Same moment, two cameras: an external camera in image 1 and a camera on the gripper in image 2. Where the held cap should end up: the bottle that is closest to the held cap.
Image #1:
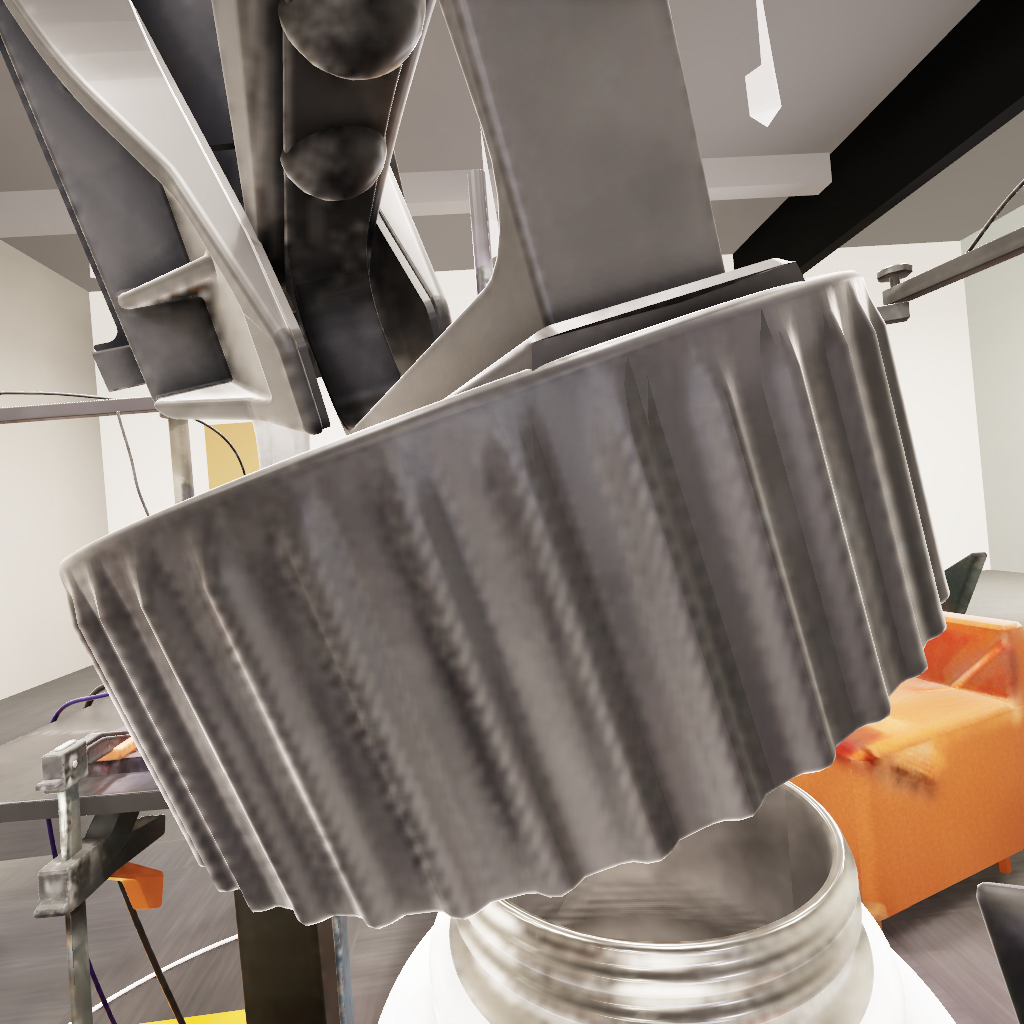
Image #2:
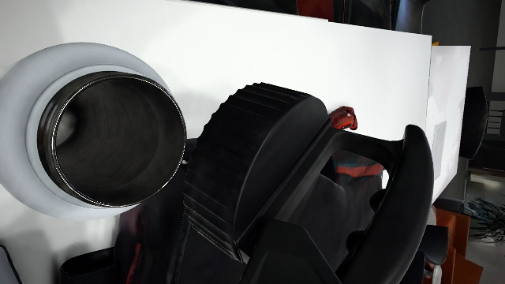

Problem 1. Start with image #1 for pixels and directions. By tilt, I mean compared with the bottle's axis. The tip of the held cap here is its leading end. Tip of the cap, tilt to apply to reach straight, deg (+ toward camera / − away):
10°

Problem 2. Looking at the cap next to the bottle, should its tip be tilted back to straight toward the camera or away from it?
Its tip should be tilted back toward the camera.
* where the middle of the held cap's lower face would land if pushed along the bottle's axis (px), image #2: [196, 149]
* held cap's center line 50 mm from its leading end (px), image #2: [357, 214]
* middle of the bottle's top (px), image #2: [129, 142]
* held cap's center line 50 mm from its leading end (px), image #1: [366, 148]
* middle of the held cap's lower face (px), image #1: [547, 636]

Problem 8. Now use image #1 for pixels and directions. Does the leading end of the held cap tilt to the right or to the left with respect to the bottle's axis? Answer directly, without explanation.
right

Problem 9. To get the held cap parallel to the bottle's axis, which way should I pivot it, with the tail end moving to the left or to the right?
right
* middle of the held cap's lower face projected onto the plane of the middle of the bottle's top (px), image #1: [573, 981]

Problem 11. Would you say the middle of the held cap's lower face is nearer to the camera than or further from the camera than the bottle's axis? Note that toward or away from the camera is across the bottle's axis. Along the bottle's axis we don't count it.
nearer

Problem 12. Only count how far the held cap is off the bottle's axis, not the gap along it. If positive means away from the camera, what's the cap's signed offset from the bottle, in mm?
-33.2 mm
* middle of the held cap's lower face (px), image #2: [243, 160]
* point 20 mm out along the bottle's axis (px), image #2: [151, 148]
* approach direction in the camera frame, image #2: [-0.70, -0.12, 0.70]
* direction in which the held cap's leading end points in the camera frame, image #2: [-0.80, -0.33, 0.50]
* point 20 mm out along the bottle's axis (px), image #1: [628, 686]
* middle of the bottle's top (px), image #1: [638, 814]
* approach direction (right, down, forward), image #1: [0.08, 1.00, -0.01]
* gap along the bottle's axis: 35.4 mm
